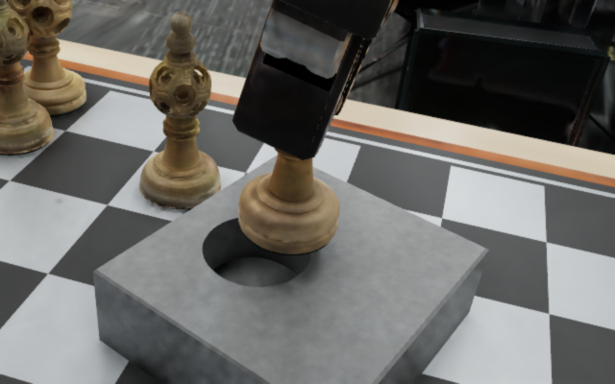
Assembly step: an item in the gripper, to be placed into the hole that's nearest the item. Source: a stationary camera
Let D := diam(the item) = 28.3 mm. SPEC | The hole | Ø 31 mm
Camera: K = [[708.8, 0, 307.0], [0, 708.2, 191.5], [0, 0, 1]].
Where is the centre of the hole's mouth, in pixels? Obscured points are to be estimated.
(256, 249)
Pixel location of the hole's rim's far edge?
(260, 216)
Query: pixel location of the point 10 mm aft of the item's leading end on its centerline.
(290, 195)
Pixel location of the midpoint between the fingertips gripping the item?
(286, 117)
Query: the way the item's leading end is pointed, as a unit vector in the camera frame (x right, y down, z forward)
[-0.11, 0.82, 0.56]
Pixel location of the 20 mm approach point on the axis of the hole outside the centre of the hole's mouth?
(260, 192)
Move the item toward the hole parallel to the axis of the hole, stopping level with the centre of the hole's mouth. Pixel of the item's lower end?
(284, 246)
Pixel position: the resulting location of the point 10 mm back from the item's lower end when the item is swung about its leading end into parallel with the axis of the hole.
(290, 195)
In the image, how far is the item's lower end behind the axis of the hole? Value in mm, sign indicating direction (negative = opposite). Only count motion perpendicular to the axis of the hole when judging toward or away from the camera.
2.4
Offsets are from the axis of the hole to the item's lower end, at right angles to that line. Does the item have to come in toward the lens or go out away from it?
in
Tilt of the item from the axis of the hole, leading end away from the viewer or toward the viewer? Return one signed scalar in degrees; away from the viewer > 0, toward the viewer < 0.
-1
